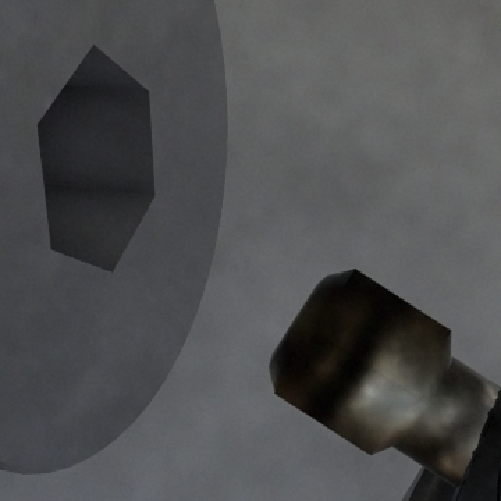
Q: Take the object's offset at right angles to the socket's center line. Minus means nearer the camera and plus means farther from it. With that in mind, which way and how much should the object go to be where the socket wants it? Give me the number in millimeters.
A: -15.2 mm
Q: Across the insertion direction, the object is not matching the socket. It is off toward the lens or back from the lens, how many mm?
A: Back from the lens, 15.2 mm.
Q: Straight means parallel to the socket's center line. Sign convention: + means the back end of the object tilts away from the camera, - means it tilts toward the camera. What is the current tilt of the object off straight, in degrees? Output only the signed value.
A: +16
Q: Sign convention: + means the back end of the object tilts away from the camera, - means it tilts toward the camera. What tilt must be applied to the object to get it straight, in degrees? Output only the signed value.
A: -16
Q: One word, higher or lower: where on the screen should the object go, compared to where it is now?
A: higher
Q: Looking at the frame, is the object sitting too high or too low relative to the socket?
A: Too low
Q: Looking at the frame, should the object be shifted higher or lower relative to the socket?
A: Higher
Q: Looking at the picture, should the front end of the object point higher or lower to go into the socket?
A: lower
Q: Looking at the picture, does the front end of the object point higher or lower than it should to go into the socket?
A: higher
